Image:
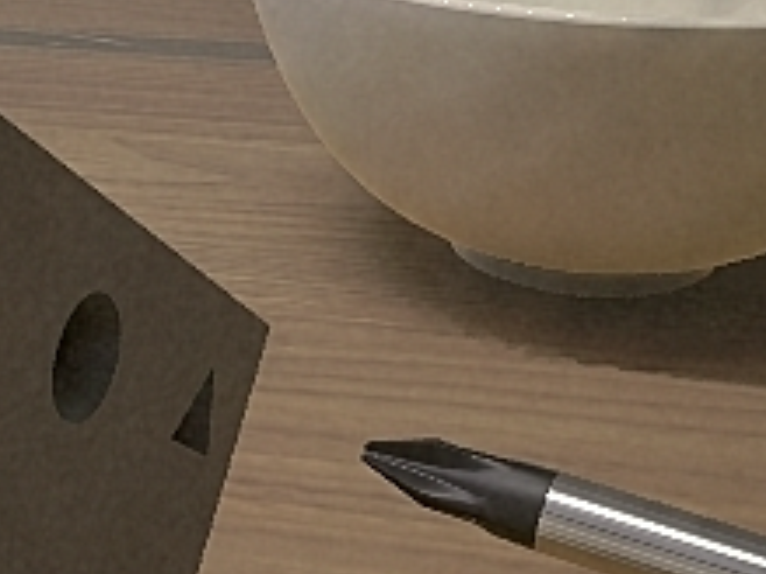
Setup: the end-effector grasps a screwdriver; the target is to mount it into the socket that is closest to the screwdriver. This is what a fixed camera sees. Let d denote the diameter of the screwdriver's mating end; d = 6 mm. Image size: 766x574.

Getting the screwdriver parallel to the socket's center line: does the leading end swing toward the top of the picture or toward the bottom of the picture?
down
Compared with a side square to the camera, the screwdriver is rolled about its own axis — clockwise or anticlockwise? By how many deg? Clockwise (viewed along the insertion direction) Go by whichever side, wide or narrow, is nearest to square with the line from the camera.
6.6° clockwise
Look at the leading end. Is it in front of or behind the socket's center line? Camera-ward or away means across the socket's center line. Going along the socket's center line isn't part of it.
behind
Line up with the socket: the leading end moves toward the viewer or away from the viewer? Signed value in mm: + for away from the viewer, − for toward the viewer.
-1.3
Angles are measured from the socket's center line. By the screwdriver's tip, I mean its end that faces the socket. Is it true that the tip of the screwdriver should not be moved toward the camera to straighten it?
Yes
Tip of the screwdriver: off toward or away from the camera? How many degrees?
Toward, 3.2°
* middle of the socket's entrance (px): (87, 358)
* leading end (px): (365, 451)
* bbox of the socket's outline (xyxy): [52, 291, 120, 424]
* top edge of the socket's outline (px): (103, 292)
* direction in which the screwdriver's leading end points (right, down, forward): [-0.87, -0.29, 0.41]
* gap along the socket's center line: 23.9 mm
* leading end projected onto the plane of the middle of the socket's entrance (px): (88, 382)
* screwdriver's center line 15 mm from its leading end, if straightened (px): (564, 501)
